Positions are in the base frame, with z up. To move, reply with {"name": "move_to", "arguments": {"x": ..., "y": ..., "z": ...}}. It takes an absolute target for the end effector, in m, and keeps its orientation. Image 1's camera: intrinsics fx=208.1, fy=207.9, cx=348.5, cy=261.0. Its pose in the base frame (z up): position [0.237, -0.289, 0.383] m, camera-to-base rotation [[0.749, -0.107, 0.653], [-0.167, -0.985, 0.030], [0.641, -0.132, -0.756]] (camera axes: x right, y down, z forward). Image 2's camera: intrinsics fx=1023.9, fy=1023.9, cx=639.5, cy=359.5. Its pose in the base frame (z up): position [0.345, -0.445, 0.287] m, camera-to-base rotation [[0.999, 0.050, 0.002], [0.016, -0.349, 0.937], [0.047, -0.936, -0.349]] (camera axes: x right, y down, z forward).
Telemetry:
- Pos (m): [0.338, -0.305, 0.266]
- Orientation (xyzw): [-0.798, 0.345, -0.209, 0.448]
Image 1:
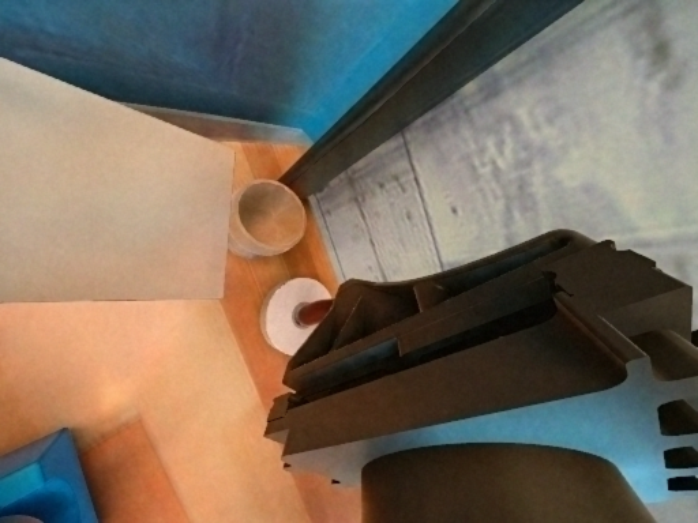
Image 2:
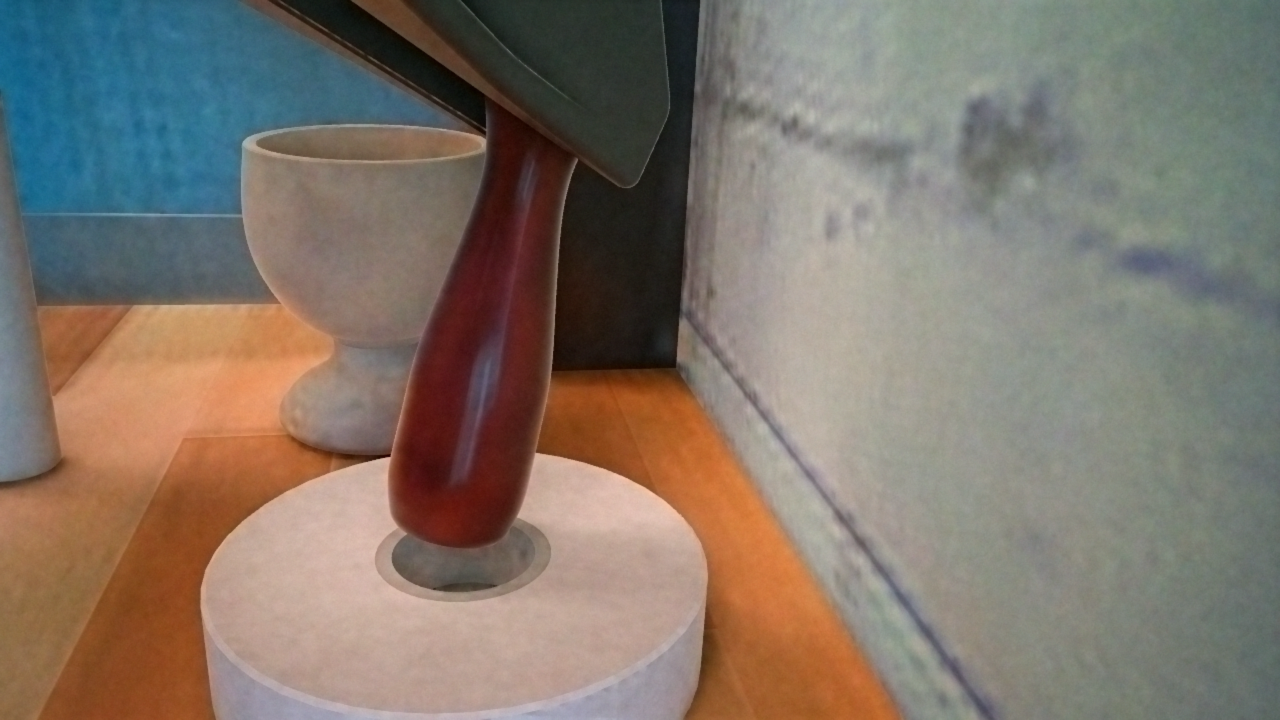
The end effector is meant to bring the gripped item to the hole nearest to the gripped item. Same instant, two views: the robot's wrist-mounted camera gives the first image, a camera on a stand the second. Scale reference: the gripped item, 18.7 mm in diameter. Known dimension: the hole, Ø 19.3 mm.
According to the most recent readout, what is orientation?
[-0.798, 0.345, -0.209, 0.448]

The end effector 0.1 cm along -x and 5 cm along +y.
{"name": "move_to", "arguments": {"x": 0.337, "y": -0.255, "z": 0.266}}
